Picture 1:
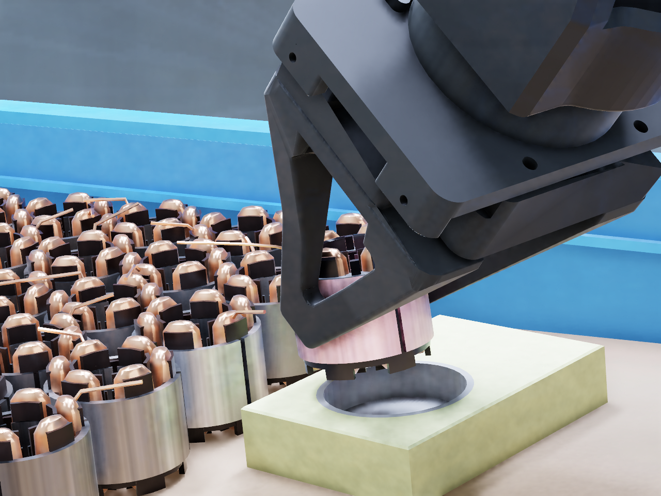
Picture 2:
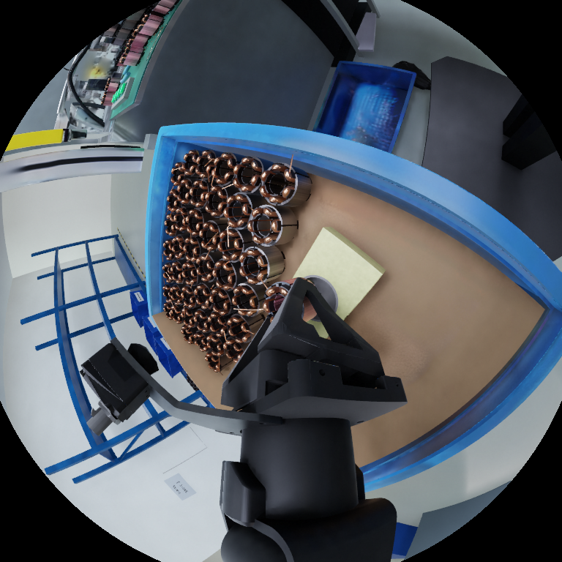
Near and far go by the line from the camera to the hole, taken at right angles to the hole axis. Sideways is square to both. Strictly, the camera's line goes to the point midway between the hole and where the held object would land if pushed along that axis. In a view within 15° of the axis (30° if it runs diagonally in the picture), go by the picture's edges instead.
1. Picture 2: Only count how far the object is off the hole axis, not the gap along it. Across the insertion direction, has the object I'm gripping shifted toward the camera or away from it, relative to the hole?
It has shifted away from the camera.
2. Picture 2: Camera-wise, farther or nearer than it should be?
Farther
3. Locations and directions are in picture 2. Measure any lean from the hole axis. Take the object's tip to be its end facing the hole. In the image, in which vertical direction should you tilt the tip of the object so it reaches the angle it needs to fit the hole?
Up
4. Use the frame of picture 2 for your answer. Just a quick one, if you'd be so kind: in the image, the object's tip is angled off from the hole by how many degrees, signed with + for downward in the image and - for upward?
+6°
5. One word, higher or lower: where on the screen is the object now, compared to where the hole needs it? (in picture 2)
higher
